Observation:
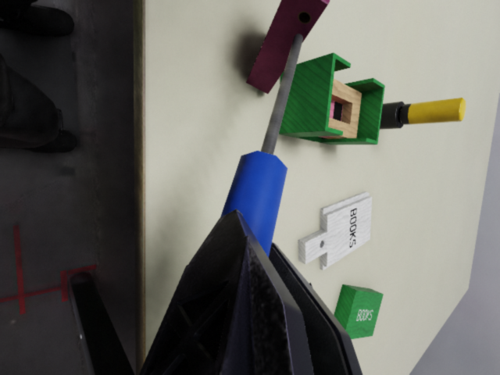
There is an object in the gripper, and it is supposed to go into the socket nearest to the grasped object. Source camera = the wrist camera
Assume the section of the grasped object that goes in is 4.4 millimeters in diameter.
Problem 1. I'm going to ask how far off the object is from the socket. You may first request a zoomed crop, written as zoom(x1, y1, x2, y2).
zoom(250, 0, 360, 110)
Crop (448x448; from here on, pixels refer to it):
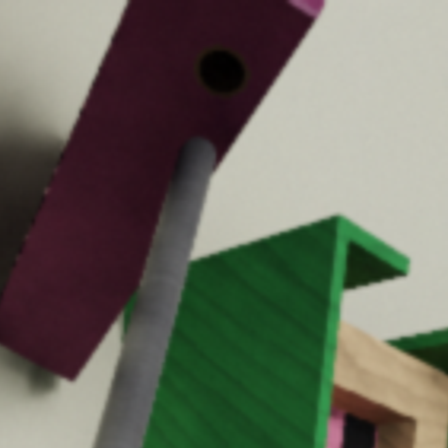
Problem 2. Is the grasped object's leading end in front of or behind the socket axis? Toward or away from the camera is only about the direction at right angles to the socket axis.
behind
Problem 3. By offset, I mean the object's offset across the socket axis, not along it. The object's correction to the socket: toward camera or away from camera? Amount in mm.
Toward camera, 9.2 mm.
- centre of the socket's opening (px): [221, 72]
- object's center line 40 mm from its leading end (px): [138, 370]
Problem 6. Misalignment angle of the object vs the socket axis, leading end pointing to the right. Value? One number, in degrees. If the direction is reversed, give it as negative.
-4
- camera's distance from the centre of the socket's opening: 13.6 cm
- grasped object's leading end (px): [199, 148]
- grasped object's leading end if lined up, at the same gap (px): [216, 83]
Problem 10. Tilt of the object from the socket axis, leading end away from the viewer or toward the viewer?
away
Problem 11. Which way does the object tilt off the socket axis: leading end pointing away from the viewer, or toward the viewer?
away
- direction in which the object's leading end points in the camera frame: [0.24, -0.83, 0.49]
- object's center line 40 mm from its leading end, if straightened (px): [77, 444]
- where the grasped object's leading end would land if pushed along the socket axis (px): [203, 138]
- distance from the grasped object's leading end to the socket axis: 9.3 mm
